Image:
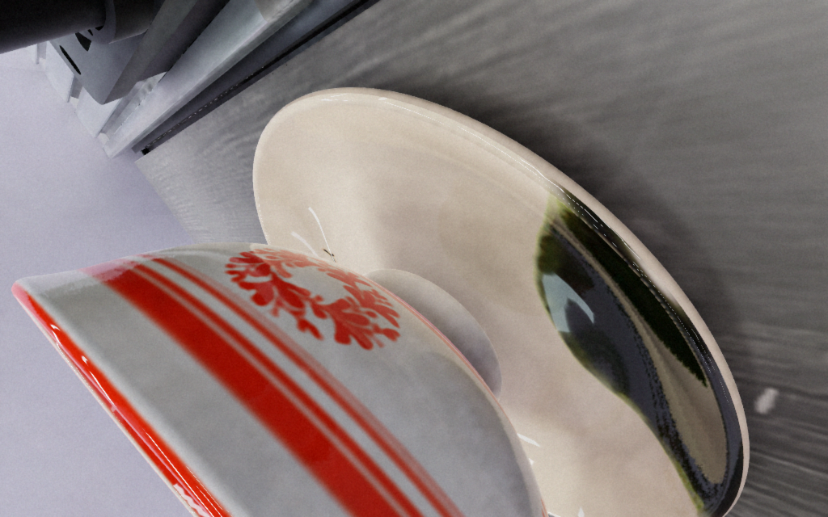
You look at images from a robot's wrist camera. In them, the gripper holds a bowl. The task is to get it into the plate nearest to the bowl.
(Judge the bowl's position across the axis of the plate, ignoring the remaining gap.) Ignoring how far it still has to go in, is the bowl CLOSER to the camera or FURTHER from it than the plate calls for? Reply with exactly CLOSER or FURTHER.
CLOSER

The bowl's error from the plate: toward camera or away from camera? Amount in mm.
Toward camera, 11.1 mm.

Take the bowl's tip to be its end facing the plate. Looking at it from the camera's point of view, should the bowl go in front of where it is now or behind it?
behind

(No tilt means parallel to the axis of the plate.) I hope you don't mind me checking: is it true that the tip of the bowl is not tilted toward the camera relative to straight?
Yes
